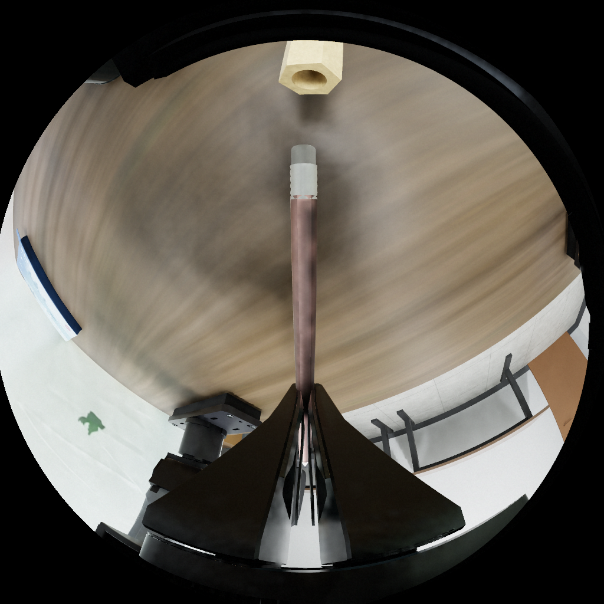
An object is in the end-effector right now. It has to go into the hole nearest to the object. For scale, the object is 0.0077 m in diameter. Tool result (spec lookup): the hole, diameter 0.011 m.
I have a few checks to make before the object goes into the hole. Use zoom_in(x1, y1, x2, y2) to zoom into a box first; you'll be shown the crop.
zoom_in(190, 30, 460, 300)
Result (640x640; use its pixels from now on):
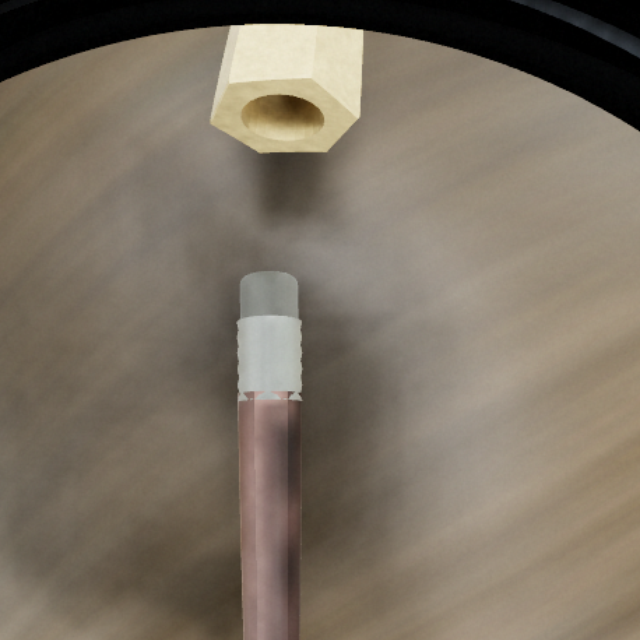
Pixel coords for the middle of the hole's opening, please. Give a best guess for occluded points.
(282, 118)
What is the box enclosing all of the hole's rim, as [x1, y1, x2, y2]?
[240, 94, 324, 140]
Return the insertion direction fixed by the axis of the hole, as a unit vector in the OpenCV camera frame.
[0.09, -0.94, -0.32]
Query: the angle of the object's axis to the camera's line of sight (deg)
73.2°
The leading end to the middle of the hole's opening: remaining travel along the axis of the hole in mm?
27 mm
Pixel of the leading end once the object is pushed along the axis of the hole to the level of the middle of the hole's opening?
(286, 118)
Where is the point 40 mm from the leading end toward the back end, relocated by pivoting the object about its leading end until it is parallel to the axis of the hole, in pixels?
(239, 596)
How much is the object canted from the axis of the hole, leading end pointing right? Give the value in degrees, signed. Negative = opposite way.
-5.9
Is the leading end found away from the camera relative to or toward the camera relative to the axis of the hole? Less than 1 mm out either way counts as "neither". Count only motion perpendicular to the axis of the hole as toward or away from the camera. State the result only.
neither
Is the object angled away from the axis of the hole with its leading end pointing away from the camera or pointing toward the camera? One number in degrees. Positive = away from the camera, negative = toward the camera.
-6.1
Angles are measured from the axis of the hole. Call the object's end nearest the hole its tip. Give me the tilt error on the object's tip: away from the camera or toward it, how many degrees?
Toward the camera, 6.1°
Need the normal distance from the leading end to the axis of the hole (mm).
1 mm
